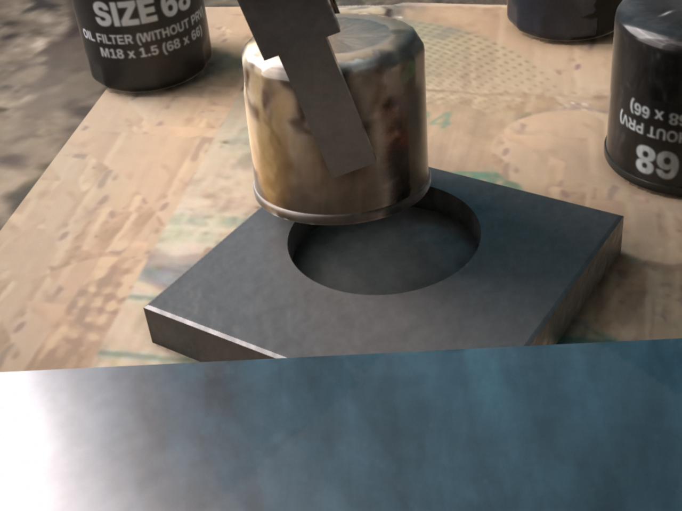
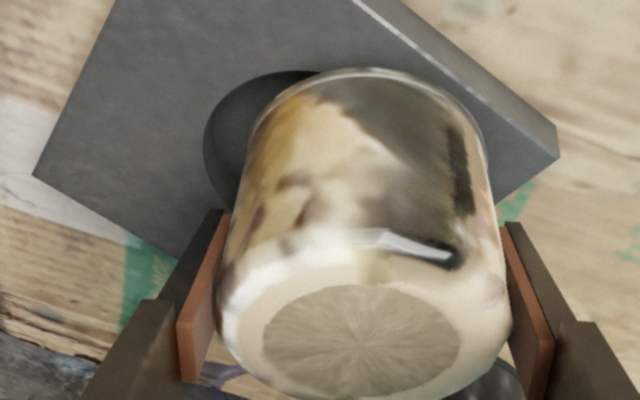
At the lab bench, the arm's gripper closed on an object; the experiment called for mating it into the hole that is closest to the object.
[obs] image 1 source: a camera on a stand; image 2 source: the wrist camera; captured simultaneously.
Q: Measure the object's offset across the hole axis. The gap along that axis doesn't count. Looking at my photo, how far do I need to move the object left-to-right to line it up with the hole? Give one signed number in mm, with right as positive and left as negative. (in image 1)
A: +13.8 mm

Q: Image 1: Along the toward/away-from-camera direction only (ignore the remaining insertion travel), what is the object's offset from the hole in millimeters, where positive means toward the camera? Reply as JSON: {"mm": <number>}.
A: {"mm": -17.4}

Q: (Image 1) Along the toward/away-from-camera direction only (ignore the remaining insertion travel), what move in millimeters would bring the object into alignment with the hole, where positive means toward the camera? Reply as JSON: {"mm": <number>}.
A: {"mm": 17.4}

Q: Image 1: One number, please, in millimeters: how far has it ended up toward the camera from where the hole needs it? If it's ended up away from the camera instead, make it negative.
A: -17.4 mm

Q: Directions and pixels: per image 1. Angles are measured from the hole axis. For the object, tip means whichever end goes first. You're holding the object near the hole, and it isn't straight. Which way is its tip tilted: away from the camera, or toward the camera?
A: toward
